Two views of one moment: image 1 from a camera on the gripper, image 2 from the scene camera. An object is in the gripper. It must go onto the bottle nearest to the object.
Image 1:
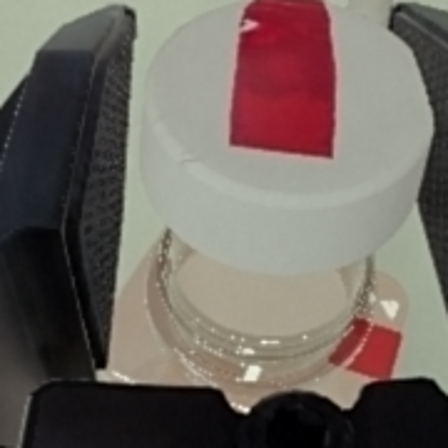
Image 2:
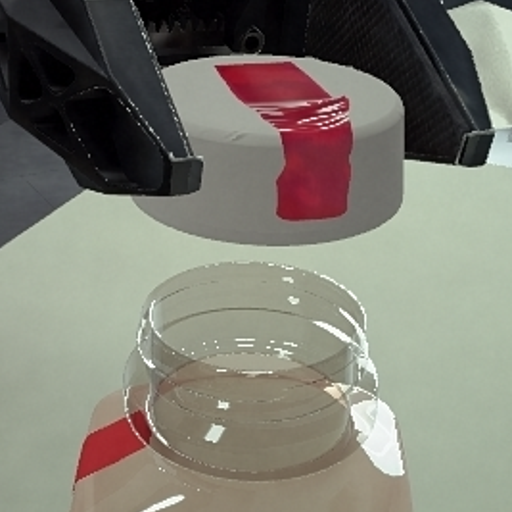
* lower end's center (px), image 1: [282, 155]
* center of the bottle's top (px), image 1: [269, 247]
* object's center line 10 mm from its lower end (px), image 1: [289, 107]
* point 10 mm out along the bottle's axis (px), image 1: [274, 213]
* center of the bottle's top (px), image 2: [254, 311]
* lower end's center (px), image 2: [264, 186]
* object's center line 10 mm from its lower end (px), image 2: [268, 122]
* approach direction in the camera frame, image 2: [-0.04, 0.91, 0.42]
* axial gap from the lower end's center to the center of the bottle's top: 22.0 mm
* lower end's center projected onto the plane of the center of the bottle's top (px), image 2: [257, 316]
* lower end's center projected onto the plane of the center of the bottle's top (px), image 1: [269, 239]
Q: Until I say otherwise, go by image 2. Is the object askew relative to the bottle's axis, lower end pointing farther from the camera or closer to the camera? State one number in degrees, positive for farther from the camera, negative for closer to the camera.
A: 0
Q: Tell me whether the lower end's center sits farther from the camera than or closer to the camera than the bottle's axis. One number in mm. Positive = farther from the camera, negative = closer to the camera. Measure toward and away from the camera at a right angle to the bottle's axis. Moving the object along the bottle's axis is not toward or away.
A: -1.6
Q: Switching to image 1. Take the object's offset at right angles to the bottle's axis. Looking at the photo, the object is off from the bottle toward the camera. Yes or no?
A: No
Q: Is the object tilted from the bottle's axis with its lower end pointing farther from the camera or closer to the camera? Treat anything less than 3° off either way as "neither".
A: neither
